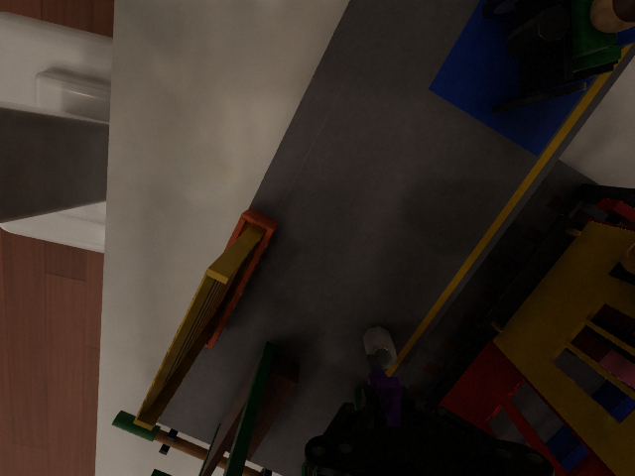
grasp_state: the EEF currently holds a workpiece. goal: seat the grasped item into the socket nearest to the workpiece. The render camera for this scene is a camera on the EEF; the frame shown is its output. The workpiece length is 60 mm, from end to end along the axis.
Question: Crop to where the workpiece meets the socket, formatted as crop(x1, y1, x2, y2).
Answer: crop(320, 300, 420, 400)
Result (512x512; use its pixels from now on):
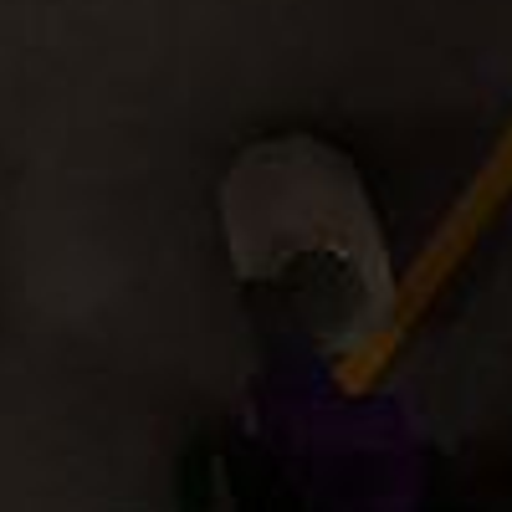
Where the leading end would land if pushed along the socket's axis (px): (252, 261)
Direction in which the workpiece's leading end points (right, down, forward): [0.01, -0.14, 0.99]
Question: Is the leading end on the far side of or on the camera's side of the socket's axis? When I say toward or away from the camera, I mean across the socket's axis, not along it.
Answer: Camera's side
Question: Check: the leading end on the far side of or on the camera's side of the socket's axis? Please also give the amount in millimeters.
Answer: Camera's side, 7.8 mm
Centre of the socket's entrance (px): (318, 293)
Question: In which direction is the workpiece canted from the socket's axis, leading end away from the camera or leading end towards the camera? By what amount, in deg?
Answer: Away, 7 deg
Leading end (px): (260, 296)
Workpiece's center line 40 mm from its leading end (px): (319, 480)
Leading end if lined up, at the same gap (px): (329, 328)
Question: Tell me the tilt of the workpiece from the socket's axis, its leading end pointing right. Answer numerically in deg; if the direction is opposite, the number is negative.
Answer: -3
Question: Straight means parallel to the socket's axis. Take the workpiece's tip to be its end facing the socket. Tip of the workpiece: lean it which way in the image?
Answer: Right
